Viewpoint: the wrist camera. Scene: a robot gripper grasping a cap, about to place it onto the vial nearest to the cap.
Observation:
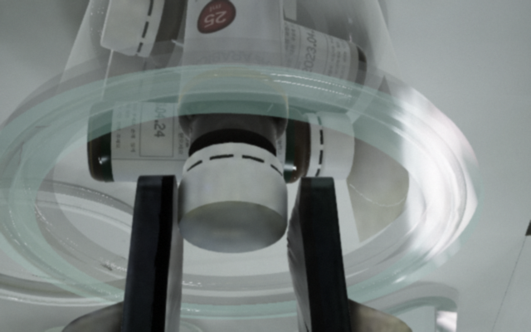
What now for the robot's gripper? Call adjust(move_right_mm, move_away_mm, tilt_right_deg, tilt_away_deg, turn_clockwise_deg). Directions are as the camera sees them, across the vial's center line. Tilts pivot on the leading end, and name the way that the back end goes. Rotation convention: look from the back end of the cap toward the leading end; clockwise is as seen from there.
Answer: adjust(-0.2, -1.6, 0, 0, 0)
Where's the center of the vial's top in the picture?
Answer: (232, 156)
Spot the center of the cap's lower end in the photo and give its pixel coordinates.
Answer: (233, 172)
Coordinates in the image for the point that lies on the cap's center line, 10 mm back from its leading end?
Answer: (232, 214)
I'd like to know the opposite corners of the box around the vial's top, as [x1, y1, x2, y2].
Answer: [188, 129, 275, 179]
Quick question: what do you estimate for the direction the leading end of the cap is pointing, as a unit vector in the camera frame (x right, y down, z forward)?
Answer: [-0.03, -0.82, 0.58]
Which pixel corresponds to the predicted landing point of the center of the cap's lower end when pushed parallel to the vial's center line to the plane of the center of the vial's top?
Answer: (233, 160)
